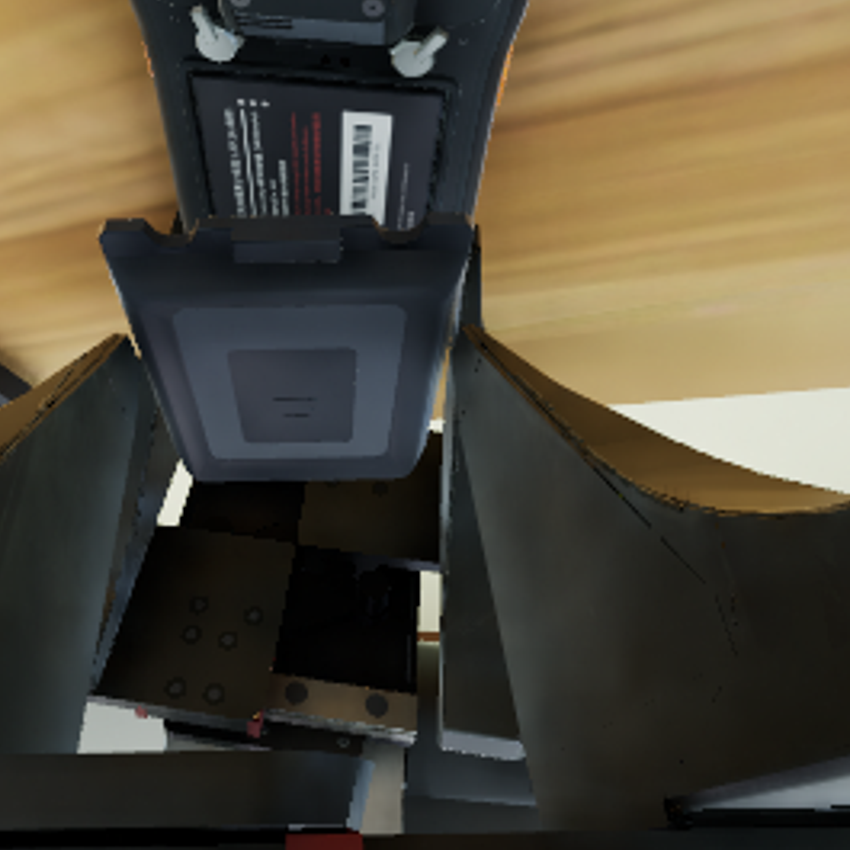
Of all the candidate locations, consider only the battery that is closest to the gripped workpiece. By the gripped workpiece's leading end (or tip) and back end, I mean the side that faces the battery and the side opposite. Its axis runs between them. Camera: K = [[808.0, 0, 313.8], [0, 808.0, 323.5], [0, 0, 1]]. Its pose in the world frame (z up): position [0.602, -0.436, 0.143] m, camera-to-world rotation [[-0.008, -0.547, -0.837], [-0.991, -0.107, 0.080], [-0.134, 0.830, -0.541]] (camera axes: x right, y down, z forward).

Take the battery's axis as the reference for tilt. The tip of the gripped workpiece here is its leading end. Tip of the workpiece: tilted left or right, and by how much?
Left by 8°

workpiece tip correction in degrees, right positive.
8

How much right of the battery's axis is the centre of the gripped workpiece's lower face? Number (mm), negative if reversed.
0.5

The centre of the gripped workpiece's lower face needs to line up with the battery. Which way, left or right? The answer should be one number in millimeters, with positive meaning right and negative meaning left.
-0.5

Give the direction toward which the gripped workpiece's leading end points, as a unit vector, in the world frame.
[-0.01, 0.15, -0.99]

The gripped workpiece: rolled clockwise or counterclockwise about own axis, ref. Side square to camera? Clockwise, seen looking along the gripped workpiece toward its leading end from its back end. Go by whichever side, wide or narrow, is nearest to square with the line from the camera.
counterclockwise

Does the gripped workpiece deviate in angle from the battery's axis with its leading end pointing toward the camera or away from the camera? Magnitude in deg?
away, 1°

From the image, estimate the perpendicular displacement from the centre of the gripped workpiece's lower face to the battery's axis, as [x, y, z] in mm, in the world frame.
[0.2, 0.4, 0.0]

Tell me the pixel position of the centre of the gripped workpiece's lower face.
x=295, y=362

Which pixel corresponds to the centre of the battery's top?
x=318, y=214

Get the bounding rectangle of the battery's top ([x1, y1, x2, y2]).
[190, 77, 448, 315]

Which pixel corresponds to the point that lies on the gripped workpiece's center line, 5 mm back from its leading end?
x=295, y=384

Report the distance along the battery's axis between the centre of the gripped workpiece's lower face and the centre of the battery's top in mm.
39.4 mm

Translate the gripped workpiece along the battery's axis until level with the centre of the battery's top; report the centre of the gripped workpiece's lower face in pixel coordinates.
x=320, y=215
